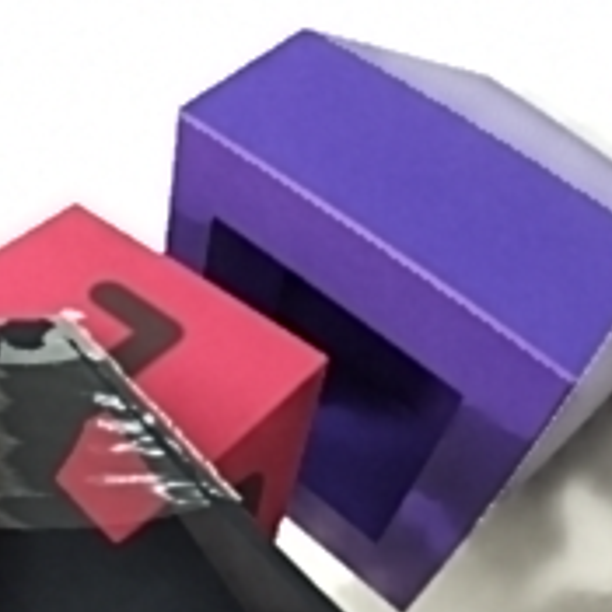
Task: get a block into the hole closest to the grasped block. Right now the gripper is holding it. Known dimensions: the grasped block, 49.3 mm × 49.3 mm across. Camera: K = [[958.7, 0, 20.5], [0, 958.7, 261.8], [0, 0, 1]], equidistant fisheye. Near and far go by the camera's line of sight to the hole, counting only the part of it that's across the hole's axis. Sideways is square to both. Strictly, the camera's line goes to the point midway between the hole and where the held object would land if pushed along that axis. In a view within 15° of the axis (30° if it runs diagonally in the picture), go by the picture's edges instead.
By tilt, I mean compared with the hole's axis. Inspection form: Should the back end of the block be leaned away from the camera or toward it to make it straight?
The back end should be leaned 5° away from the camera.
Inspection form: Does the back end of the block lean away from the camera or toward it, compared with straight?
The back end leans 5° toward the camera.
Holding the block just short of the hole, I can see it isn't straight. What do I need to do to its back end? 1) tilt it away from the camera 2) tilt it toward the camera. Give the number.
1
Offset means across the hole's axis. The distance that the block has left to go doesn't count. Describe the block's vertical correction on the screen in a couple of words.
Move it down
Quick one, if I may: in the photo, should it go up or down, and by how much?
Down, 14.9 mm
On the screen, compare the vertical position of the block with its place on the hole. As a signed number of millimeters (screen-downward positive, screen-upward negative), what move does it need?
+14.9 mm
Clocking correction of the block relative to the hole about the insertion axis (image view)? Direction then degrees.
CW 6 deg
